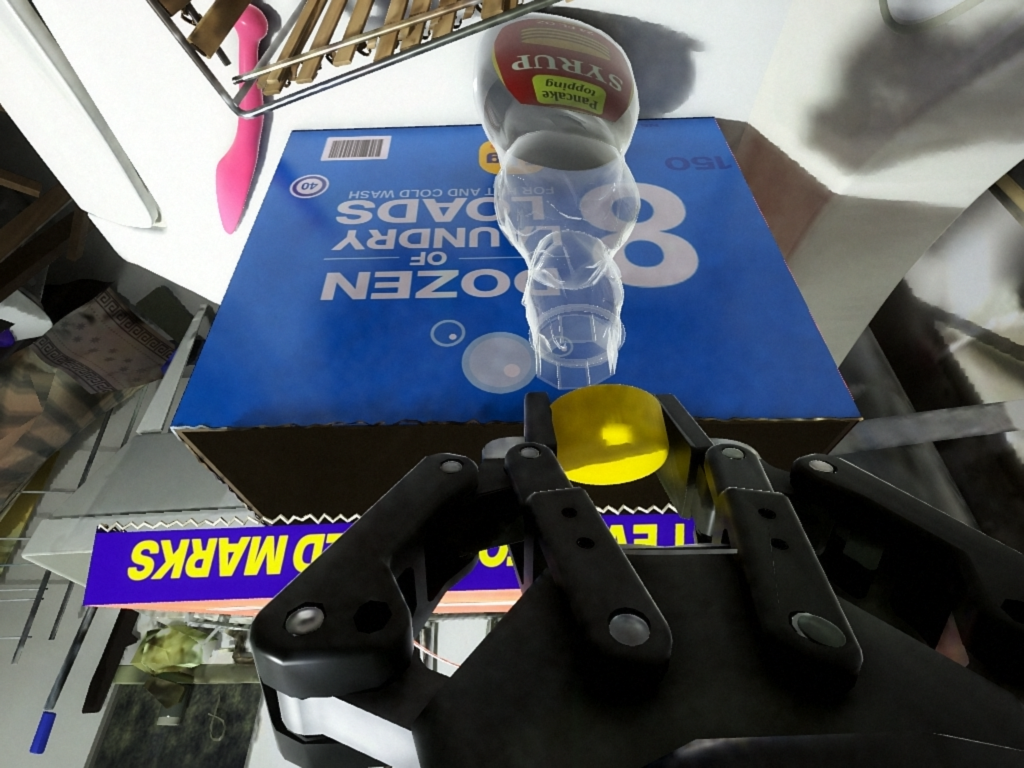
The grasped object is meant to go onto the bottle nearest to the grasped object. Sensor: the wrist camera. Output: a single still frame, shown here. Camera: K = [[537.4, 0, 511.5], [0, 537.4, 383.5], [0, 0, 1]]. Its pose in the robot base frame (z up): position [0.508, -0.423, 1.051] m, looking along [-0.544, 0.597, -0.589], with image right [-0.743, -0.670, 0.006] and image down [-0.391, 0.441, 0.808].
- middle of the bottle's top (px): (576, 366)
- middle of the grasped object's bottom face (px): (602, 415)
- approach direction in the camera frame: [-0.01, -0.81, 0.59]
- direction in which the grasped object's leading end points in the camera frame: [-0.02, -0.81, 0.58]
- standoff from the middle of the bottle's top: 29.5 mm
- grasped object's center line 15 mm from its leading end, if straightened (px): (607, 459)
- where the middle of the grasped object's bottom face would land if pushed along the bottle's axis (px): (593, 342)
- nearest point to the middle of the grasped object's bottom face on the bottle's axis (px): (583, 438)
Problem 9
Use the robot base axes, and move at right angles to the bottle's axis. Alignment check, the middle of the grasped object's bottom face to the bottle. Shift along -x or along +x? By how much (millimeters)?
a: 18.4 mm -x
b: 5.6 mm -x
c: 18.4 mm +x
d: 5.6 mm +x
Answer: b
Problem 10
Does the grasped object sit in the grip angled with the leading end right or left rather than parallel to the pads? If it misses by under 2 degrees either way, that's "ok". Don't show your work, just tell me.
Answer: ok
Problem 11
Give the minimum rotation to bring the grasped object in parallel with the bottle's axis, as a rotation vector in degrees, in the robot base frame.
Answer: [0, 1, 0]
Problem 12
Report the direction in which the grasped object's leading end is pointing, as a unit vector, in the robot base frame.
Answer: [0.01, 0.00, -1.00]
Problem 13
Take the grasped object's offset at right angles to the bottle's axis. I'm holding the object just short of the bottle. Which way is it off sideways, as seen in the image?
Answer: Right.
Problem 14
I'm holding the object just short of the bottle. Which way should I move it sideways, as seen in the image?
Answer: Left.
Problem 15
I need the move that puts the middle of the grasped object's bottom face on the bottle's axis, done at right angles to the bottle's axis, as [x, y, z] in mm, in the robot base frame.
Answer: [-5.6, 12.7, 0.0]
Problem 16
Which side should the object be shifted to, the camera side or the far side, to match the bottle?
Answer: The far side, 12.2 mm.
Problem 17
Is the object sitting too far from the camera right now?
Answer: No
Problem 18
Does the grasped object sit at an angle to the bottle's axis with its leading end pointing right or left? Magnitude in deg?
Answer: left, 1 degree
